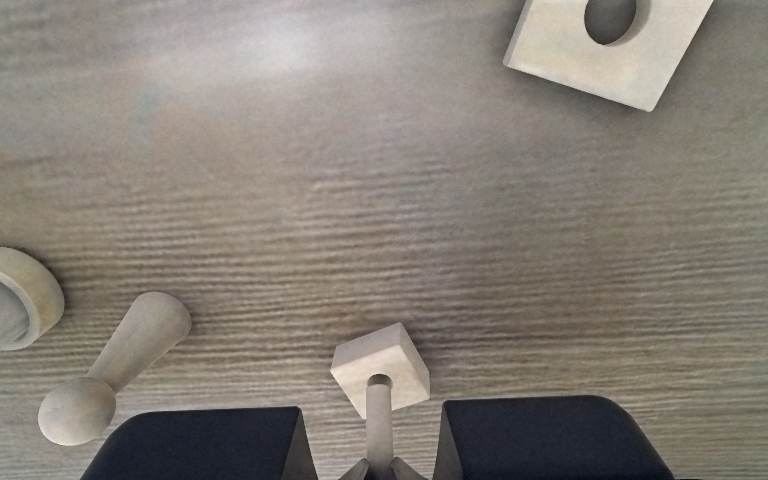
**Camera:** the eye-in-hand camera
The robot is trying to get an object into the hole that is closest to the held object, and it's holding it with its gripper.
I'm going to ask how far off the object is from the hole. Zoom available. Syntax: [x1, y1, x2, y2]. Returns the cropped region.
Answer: [290, 280, 490, 480]
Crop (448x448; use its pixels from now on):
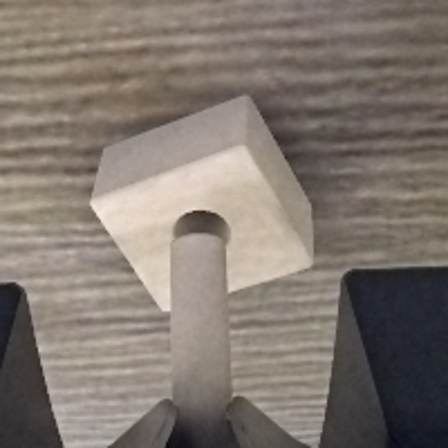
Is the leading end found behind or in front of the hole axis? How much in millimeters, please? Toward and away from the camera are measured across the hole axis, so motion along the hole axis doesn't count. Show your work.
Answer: Leading end at (197, 241), hole at (202, 234)
Gap along the axis ≈ 11.7 mm
Pushed straight in, it lands at (203, 192)
Its miss has a component of 42.2 px toward the viewer
Scale that way ≈ 4.53 px/mm
Offset = 42.2 / 4.53 = 9.3 mm
=> In front, 9.3 mm
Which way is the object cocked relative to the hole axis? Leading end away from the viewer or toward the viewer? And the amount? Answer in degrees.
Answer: Toward, 26 deg
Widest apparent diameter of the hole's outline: 56 px
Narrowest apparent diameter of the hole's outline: 43 px
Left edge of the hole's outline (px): (173, 231)
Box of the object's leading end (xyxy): [170, 231, 225, 251]
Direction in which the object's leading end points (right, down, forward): [-0.03, -0.79, 0.62]
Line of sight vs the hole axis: 43 deg
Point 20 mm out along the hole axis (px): (192, 326)
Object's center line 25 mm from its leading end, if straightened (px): (184, 374)
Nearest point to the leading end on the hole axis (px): (196, 285)
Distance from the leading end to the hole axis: 9.3 mm
